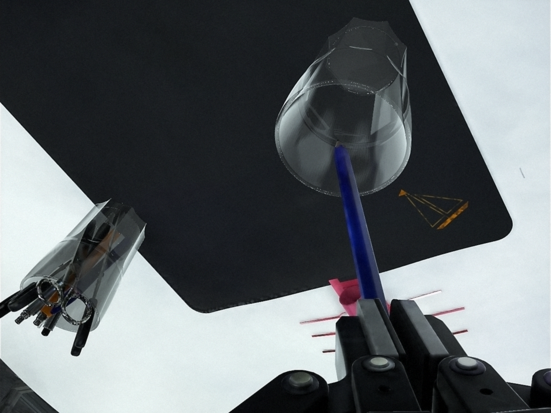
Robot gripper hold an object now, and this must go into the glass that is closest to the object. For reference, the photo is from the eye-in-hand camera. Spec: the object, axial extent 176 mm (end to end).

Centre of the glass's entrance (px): [340, 143]
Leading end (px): [337, 139]
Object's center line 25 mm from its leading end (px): [341, 158]
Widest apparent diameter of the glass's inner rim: 129 px
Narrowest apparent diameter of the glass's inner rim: 108 px
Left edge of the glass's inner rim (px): [278, 126]
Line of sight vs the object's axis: 23.4°
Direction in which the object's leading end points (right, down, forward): [0.01, -0.50, 0.87]
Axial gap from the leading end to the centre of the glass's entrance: 4 mm
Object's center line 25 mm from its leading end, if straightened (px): [330, 165]
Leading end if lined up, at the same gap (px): [339, 147]
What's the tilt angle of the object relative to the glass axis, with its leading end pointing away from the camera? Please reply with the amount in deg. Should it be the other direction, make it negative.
12.3
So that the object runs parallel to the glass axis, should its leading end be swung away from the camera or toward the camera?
Toward
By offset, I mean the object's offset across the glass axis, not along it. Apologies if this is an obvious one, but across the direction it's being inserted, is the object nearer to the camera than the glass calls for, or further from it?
nearer
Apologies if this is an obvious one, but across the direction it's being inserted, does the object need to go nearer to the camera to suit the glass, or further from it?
further
